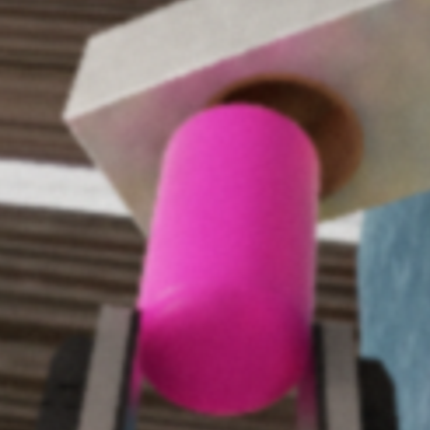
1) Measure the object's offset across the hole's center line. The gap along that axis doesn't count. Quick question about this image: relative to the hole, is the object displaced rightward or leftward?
It's displaced leftward.
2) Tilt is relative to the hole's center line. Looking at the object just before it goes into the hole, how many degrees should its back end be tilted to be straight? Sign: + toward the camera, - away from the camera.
-4°
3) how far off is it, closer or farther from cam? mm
closer, 1.6 mm
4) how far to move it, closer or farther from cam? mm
farther, 1.6 mm
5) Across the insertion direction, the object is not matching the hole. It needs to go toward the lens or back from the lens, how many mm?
Back from the lens, 1.6 mm.
